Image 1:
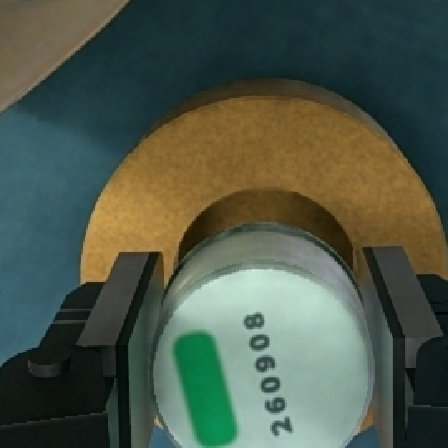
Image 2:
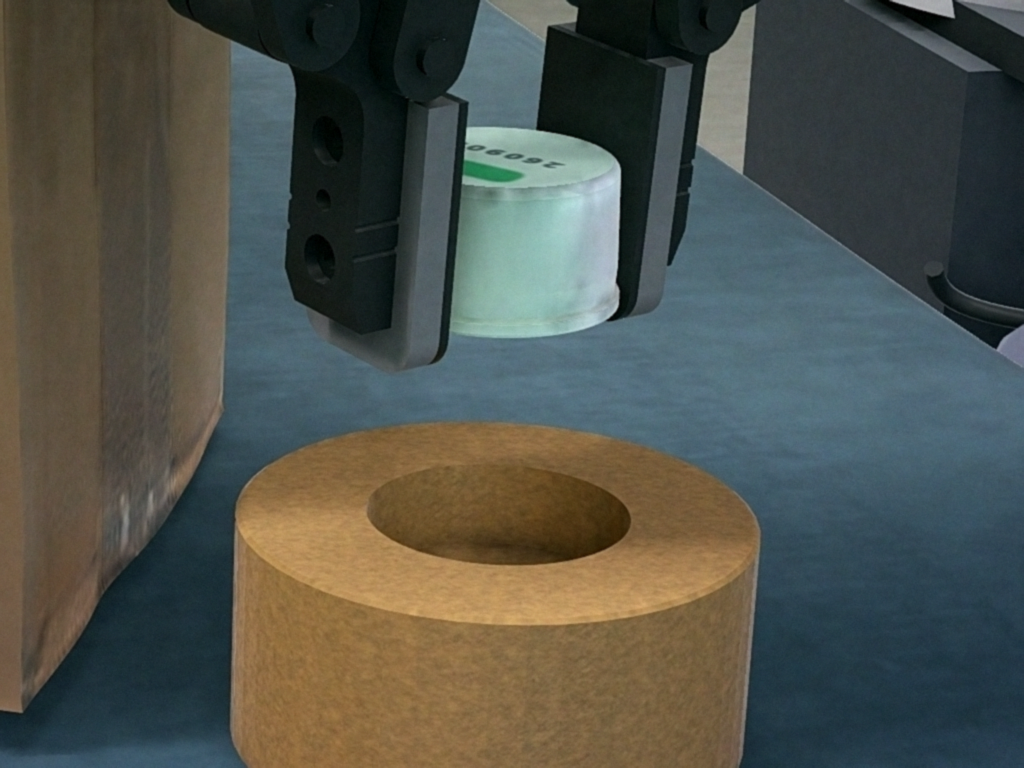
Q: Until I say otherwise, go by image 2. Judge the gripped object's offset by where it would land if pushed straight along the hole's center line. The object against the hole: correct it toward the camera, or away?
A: toward the camera
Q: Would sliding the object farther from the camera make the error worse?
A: Yes
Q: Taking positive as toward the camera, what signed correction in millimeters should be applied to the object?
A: +2 mm
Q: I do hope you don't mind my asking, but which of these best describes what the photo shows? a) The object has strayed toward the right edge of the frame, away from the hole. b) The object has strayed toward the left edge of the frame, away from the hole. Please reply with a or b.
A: b
